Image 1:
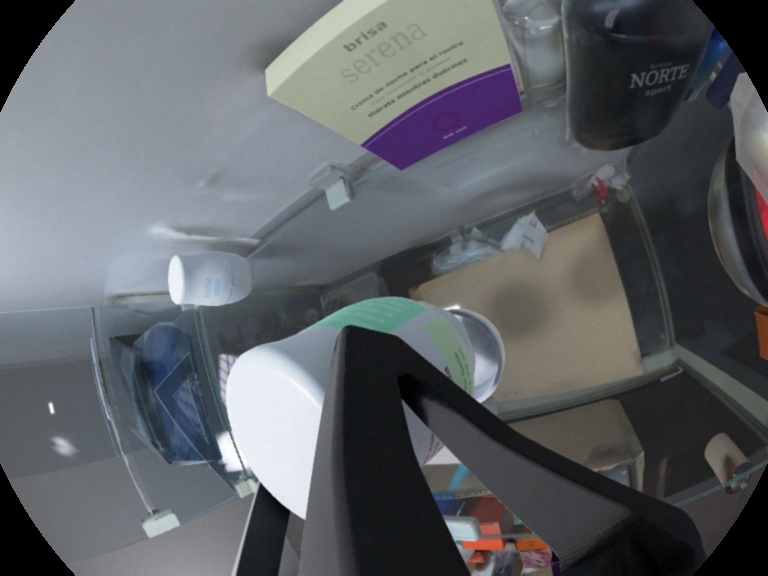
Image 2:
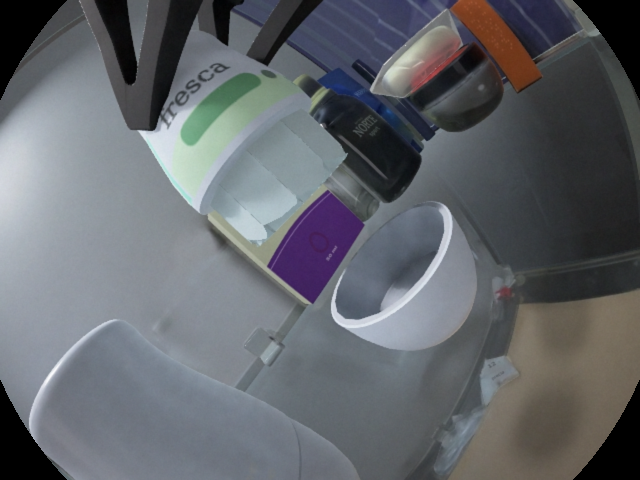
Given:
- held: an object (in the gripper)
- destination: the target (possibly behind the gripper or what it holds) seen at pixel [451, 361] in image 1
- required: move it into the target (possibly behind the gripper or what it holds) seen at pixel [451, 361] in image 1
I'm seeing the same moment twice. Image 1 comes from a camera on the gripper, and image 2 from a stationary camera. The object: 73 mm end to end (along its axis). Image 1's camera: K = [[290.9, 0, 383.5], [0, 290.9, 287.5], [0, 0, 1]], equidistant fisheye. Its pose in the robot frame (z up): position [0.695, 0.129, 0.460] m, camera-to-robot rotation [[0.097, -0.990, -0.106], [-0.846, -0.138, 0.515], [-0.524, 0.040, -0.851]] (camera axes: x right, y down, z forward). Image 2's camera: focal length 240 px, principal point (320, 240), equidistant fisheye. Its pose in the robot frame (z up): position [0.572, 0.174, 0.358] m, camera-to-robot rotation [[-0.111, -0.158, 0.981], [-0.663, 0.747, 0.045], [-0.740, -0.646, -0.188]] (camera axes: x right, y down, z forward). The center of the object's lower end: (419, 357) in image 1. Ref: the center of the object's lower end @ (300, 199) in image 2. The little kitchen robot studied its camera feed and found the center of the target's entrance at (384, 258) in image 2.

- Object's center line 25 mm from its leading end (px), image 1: (390, 379)
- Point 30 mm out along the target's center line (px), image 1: (428, 380)
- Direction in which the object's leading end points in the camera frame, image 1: [0.49, -0.09, 0.86]
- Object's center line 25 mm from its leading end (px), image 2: (249, 150)
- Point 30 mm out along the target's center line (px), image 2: (318, 196)
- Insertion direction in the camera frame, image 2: [0.74, 0.65, 0.19]
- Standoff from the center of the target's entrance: 33 mm
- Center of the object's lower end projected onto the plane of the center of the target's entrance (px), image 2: (367, 259)
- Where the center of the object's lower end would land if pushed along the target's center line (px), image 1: (447, 340)

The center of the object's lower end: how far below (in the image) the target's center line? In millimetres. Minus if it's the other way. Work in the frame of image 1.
-11

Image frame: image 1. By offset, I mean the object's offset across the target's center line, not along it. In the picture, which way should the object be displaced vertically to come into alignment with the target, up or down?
Down

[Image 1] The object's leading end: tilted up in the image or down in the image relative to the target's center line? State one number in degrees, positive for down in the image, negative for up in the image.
-3

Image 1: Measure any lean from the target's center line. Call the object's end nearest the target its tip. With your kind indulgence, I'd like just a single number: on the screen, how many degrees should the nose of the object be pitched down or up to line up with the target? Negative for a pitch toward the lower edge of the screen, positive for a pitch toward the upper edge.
-3°

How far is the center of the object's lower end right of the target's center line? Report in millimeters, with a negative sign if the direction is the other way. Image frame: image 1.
-3

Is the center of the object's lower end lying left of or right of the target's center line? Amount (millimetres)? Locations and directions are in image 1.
3 mm left

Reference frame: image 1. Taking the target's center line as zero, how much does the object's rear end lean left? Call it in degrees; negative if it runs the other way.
-2
